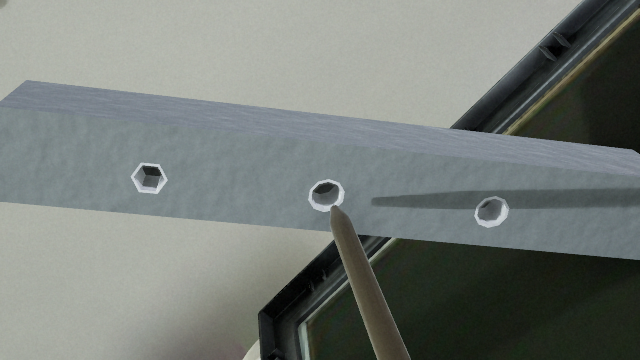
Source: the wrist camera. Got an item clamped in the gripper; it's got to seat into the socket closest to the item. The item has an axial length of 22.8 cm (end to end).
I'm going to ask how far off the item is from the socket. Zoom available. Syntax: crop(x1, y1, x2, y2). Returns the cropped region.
crop(290, 170, 390, 270)
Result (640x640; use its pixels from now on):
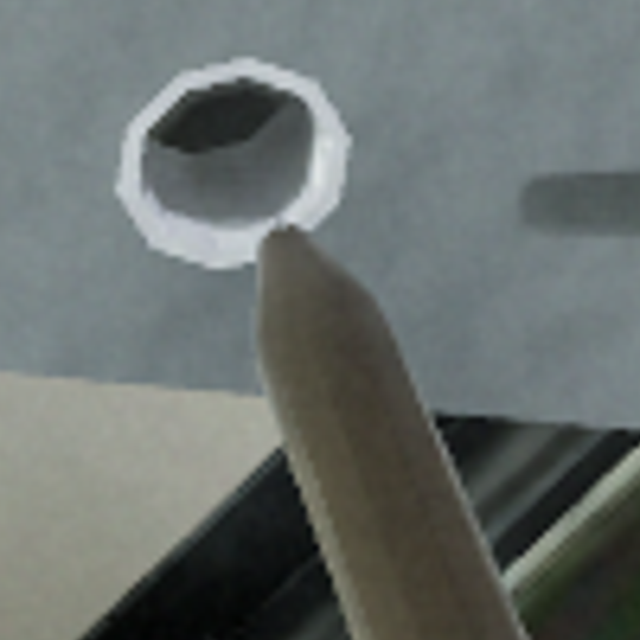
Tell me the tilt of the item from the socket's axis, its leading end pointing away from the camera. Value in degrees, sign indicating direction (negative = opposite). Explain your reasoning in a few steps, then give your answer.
If it were straight, the item would be seen about 24° from end-on
It's seen about 26° from end-on
Its rear end leans 26 - 24 = 2° away from the camera, so its leading end points toward the camera
Answer: -2
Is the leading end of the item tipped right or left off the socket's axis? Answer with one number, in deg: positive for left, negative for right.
2
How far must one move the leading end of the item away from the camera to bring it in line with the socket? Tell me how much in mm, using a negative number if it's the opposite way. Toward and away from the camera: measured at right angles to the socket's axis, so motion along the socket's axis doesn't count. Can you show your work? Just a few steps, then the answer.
Leading end at (285, 251), socket at (233, 164)
Gap along the axis ≈ 4.8 mm
Pushed straight in, it lands at (271, 206)
Its miss has a component of 51.3 px away from the camera
Scale that way ≈ 22.72 px/mm
Offset = 51.3 / 22.72 = 2.3 mm
Answer: -2.3
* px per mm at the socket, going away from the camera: 22.8
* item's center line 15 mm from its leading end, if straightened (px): (336, 406)
